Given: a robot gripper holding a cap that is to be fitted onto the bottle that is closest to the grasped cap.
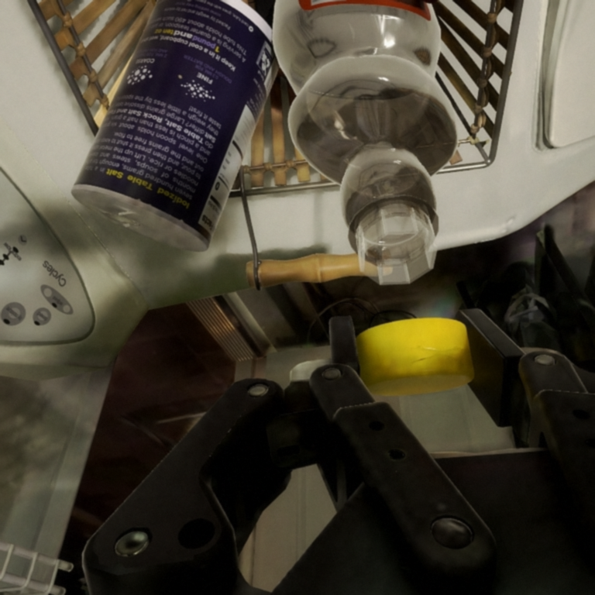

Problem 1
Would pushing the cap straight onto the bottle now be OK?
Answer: Not yet. Tilt the cap's tail end 20.1 deg towards the camera, pivoting on its leading end. Move the cap 2.4 mm away from the camera. Then guide it straight on.
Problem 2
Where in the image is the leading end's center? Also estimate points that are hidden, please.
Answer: (409,334)
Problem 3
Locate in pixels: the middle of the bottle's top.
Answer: (398,259)
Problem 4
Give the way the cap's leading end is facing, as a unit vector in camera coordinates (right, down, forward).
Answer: [-0.06, -0.93, 0.36]
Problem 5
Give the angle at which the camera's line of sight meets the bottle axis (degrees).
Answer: 45.9
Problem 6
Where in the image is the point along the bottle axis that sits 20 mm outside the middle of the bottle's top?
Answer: (405,301)
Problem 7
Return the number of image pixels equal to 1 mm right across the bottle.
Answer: 2.8
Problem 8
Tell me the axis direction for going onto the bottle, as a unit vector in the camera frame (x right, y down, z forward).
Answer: [0.01, -0.76, 0.65]
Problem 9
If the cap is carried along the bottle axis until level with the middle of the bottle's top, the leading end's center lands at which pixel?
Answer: (395,255)
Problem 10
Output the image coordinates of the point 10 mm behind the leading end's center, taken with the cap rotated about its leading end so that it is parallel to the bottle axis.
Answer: (413,361)
